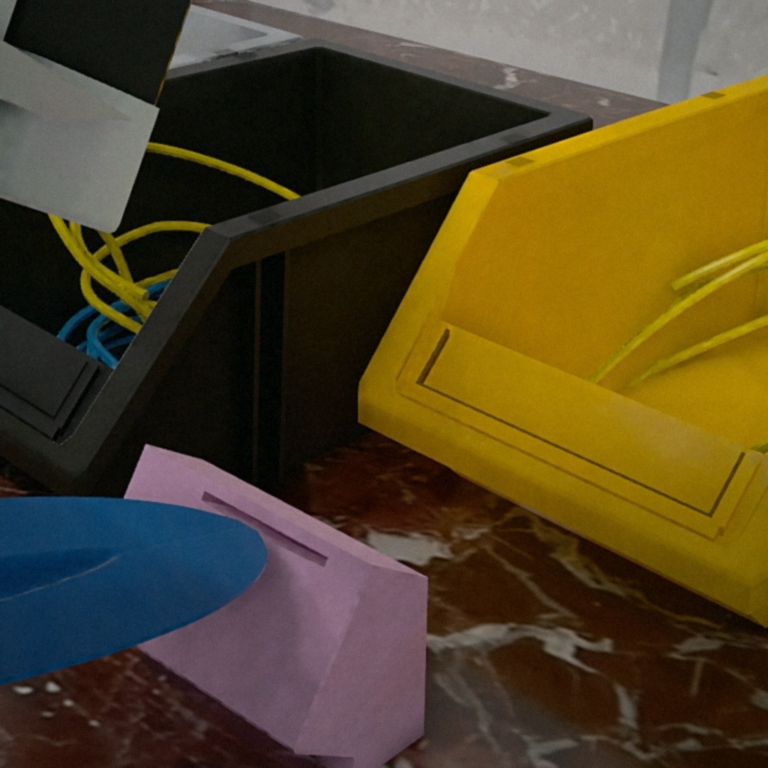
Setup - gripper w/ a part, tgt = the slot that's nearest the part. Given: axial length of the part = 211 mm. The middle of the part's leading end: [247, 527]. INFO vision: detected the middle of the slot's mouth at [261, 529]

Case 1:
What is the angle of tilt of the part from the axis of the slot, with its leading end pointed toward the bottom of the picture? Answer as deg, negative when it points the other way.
-18
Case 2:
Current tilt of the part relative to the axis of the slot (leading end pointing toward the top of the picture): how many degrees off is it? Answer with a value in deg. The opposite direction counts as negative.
+18
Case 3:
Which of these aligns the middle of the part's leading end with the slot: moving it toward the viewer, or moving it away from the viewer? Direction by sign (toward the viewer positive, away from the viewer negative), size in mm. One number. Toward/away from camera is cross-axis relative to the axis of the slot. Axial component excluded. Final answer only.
-0.5
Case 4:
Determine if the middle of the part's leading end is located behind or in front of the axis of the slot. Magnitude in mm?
in front, 0.5 mm
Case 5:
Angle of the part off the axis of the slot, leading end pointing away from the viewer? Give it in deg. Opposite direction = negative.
-5
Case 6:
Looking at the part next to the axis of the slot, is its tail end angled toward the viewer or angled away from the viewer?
away
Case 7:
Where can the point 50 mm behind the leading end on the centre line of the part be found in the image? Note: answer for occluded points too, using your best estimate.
[27, 572]
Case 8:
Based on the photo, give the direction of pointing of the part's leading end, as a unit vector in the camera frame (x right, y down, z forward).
[0.68, -0.08, 0.73]
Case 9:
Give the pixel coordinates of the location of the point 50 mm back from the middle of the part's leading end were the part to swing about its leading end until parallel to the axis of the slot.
[53, 482]
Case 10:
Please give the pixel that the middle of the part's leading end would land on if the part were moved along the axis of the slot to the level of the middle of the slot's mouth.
[262, 531]
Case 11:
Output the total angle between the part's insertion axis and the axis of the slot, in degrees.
19°
